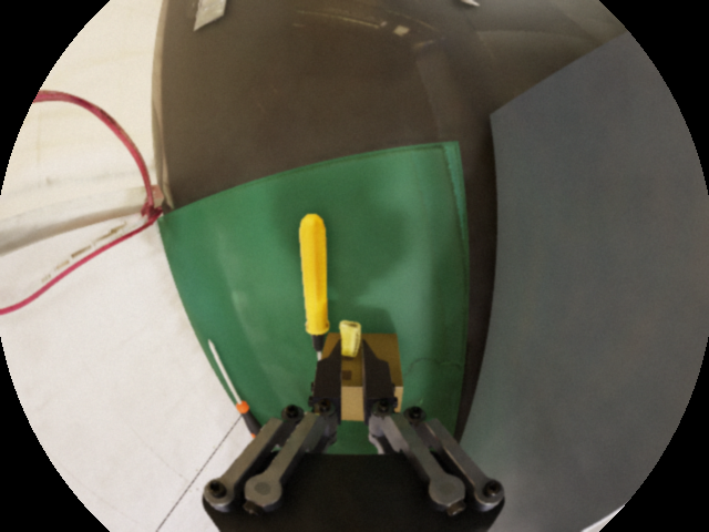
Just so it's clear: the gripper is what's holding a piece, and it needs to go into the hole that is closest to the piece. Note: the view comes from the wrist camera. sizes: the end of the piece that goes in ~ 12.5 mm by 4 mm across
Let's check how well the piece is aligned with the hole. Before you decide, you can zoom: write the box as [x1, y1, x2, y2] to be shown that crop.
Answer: [300, 270, 420, 390]
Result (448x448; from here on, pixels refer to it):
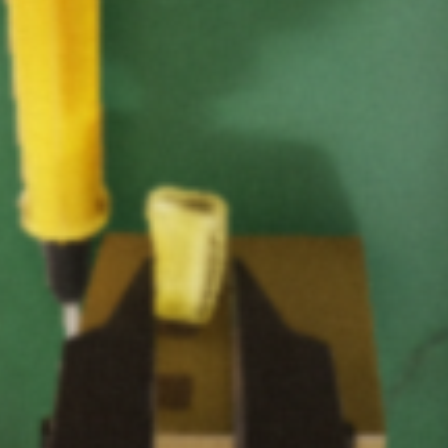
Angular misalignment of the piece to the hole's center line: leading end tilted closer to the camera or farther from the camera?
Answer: farther
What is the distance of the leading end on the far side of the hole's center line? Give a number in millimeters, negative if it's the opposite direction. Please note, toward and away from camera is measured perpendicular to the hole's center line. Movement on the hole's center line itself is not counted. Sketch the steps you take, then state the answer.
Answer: Leading end at [180, 312], hole at [154, 321]
Gap along the axis ≈ 2.5 mm
Pushed straight in, it lands at [180, 322]
Its miss has a component of 2.8 px closer to the camera
Scale that way ≈ 3.39 px/mm
Offset = 2.8 / 3.39 = 0.8 mm
So: -0.8
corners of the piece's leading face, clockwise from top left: [153, 299], [209, 307], [206, 325], [150, 317]
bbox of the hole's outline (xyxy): [104, 305, 202, 338]
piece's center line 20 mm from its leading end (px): [186, 253]
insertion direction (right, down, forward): [0.03, 0.94, 0.34]
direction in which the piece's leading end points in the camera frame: [-0.08, 0.77, 0.63]
